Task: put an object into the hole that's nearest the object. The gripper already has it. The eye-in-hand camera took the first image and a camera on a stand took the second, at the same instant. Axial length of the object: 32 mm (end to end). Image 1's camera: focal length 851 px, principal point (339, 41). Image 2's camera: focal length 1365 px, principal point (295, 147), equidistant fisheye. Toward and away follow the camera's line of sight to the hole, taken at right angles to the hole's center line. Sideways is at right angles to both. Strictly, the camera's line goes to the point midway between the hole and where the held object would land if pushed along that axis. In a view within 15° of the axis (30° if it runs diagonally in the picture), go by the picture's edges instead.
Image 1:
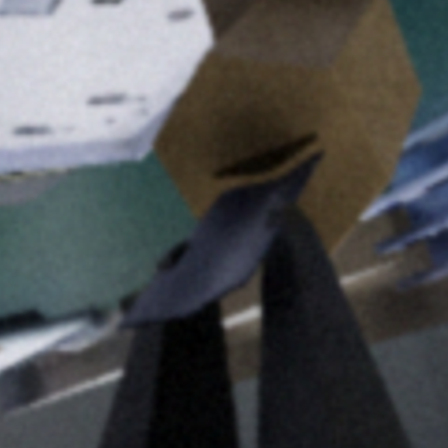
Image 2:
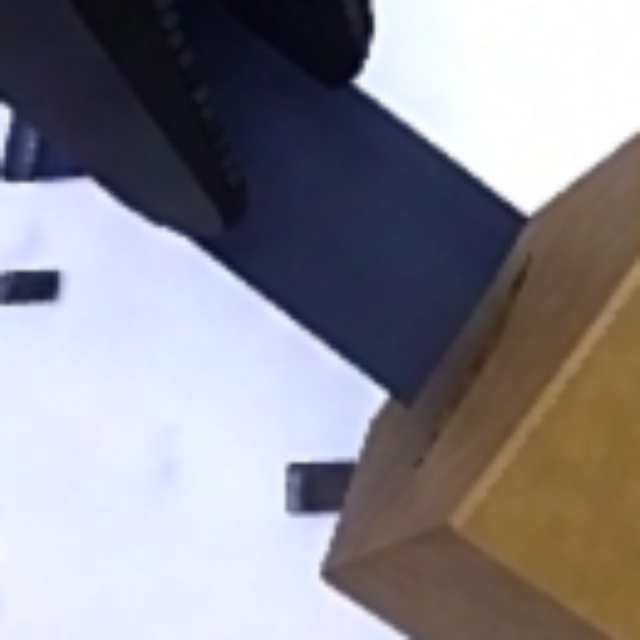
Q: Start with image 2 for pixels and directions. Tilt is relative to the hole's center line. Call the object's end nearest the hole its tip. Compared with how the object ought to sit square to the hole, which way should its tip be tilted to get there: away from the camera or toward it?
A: Away from the camera

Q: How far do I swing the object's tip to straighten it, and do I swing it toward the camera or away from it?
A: 6°, away from the camera

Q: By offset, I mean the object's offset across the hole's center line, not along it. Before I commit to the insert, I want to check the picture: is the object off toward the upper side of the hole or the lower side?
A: It's off toward the upper side in the picture.

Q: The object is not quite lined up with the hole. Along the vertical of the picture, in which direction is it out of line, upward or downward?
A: Upward

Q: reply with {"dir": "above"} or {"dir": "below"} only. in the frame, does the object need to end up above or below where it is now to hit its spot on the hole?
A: {"dir": "below"}
